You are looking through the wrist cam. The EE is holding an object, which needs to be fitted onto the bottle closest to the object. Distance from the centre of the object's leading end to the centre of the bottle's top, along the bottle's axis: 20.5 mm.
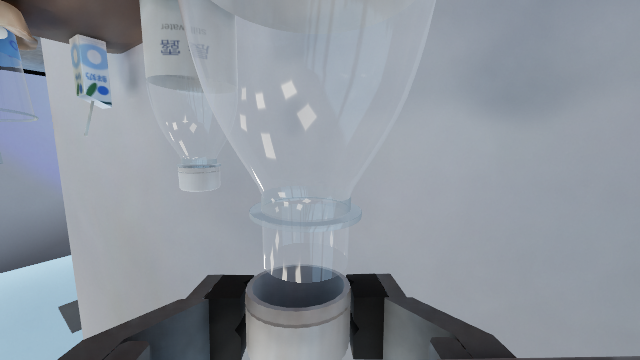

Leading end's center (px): (299, 283)
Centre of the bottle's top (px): (306, 214)
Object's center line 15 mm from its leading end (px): (298, 331)
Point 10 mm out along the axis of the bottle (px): (306, 245)
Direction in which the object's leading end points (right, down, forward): [0.01, -1.00, -0.03]
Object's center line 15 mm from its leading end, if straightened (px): (298, 327)
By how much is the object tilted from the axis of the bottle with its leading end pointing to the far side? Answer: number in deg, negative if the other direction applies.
+7
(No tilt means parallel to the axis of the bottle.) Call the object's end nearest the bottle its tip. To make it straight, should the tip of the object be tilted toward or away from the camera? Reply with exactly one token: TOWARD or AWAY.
TOWARD
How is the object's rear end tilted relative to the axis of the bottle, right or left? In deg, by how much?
0 degrees
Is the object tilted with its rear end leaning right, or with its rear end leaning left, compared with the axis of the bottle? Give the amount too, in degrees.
0 degrees
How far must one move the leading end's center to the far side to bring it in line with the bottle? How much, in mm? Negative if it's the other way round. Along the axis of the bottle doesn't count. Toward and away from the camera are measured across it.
+3.2
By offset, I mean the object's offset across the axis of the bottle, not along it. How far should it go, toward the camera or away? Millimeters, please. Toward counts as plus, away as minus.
-3.2 mm
